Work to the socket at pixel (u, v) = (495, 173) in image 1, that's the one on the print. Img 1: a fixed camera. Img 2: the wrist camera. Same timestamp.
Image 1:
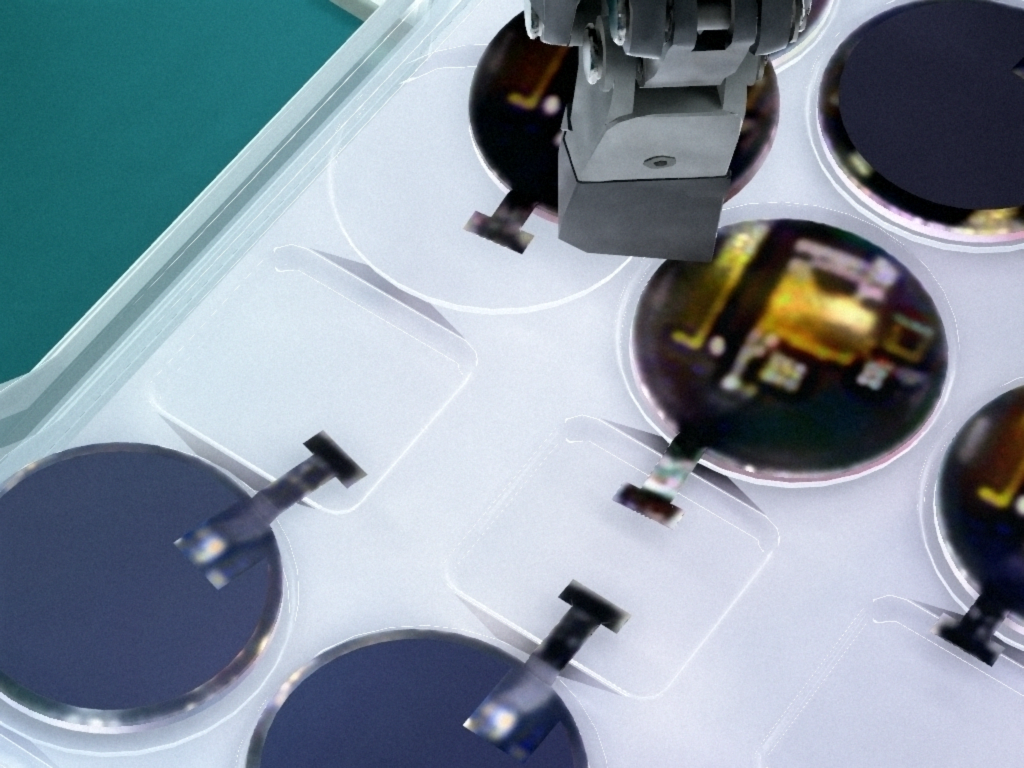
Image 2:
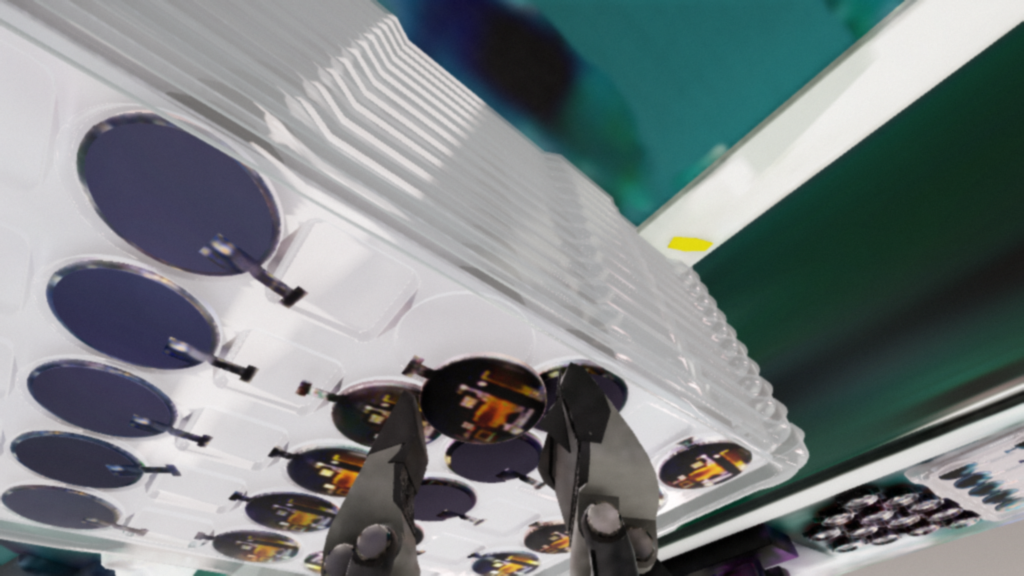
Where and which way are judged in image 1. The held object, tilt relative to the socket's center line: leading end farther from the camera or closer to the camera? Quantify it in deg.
1.7° farther
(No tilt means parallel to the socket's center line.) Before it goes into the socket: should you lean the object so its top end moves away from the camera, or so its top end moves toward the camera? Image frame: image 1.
away
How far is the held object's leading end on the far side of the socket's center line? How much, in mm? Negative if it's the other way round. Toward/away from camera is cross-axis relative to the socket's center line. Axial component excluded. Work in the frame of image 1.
8.2
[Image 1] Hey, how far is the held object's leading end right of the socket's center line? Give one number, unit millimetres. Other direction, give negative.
18.1
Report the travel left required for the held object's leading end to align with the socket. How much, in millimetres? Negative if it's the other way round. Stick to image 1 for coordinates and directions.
18.1
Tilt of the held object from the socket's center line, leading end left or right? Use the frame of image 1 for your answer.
Right
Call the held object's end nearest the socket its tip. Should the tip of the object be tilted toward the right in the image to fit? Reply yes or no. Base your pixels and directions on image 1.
no
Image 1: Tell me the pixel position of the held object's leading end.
[623, 111]
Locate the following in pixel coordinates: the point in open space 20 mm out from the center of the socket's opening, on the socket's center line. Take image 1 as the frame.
[500, 86]
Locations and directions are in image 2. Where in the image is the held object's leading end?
[483, 397]
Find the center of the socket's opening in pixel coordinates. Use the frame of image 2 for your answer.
[465, 348]
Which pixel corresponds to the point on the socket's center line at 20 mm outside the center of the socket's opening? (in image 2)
[463, 396]
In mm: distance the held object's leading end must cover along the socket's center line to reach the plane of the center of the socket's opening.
6.6 mm
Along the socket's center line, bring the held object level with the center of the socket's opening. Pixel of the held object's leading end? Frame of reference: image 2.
[483, 383]
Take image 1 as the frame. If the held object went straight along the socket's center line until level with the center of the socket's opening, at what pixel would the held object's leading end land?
[621, 139]
